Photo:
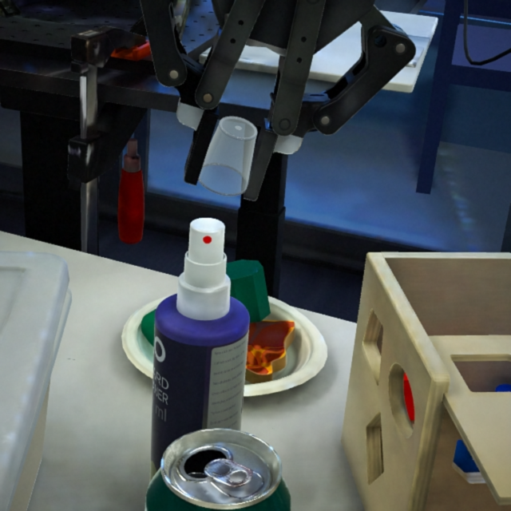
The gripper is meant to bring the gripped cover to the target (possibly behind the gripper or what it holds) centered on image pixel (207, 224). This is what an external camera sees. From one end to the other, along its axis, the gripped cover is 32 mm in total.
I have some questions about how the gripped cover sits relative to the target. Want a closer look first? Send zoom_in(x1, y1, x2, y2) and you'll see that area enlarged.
zoom_in(150, 80, 350, 280)
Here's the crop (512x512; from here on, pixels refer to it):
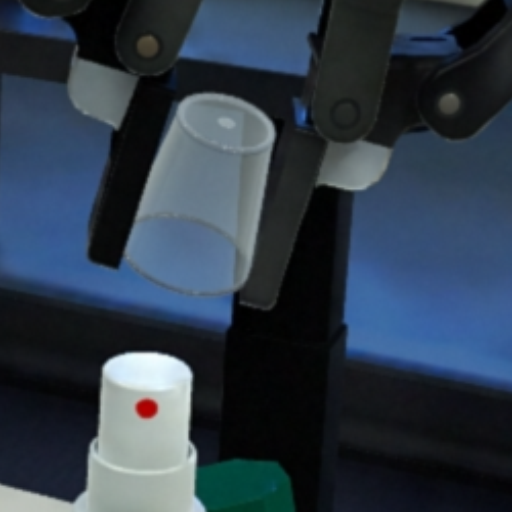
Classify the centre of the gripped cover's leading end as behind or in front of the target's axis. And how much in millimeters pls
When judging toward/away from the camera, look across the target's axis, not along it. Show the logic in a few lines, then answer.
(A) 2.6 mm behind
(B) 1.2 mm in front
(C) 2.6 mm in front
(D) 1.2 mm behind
Leading end at (184, 256), target at (147, 369)
Gap along the axis ≈ 25.6 mm
Pushed straight on, it lands at (177, 376)
Its miss has a component of 5.5 px toward the viewer
Scale that way ≈ 2.1 px/mm
Offset = 5.5 / 2.1 = 2.6 mm
So: C
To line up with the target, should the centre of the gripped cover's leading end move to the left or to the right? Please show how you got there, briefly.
Leading end at (184, 256), target at (147, 369)
Gap along the axis ≈ 25.6 mm
Pushed straight on, it lands at (177, 376)
Its miss has a component of 30.2 px to the right
Scale that way ≈ 5.08 px/mm
Offset = 30.2 / 5.08 = 5.9 mm
So: left
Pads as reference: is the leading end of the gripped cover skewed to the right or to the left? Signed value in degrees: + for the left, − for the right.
-2
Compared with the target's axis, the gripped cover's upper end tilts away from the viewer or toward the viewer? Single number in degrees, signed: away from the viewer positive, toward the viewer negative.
-13
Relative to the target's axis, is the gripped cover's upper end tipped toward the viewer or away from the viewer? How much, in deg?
toward, 13°
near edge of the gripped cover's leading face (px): (179, 294)
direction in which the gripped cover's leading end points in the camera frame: [-0.27, 0.75, 0.61]
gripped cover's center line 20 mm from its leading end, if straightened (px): (190, 158)
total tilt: 17°
